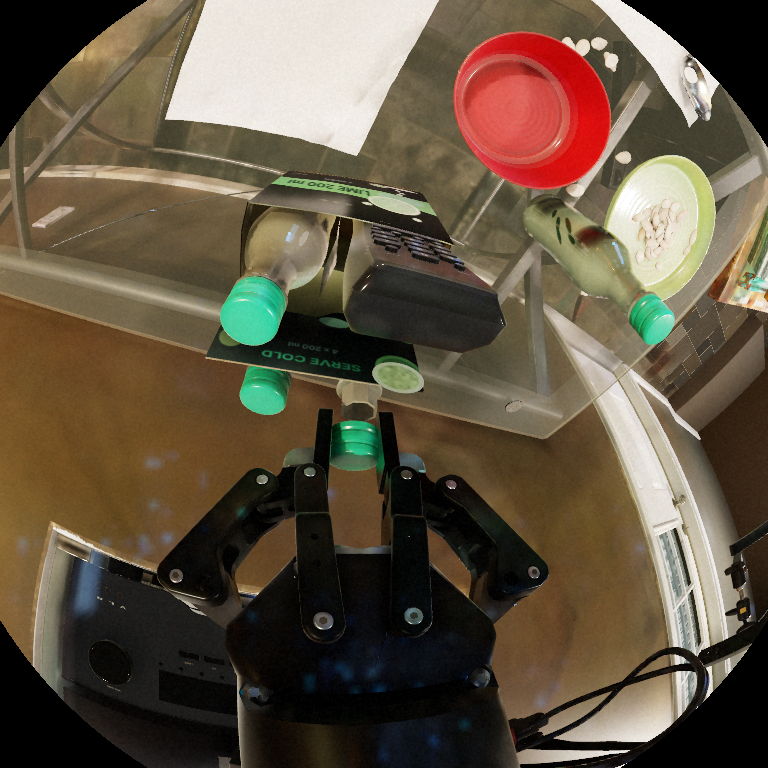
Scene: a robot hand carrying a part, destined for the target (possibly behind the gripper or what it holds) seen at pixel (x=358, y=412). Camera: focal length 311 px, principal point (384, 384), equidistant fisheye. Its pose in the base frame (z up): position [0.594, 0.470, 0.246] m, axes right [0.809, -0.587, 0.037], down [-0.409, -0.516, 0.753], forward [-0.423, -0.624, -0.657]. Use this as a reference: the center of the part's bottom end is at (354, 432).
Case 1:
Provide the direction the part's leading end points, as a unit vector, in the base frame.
[0.05, 0.07, -1.00]
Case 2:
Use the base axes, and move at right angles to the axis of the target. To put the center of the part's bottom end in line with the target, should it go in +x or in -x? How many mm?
1.2 mm +x
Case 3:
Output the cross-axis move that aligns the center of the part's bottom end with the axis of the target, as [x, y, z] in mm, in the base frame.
[1.2, -2.3, 0.0]
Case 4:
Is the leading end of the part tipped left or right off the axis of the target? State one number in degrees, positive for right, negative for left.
-0.5
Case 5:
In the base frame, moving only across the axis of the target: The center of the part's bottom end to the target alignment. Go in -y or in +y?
-y
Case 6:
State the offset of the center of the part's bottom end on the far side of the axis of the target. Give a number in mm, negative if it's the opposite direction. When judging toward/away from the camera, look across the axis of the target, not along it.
-1.0
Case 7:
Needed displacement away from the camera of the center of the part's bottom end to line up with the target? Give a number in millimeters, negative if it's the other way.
+1.0
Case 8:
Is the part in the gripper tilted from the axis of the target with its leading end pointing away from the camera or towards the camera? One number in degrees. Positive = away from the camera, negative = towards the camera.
-4.7
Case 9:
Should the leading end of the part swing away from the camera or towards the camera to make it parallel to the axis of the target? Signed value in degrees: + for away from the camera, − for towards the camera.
+4.7
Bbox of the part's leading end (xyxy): [329, 420, 379, 443]
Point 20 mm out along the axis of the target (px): (358, 444)
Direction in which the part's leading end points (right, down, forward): [-0.04, -0.80, 0.59]
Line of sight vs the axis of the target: 54.0°
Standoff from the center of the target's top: 13.6 mm
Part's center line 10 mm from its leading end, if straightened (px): (353, 449)
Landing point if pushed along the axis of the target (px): (354, 410)
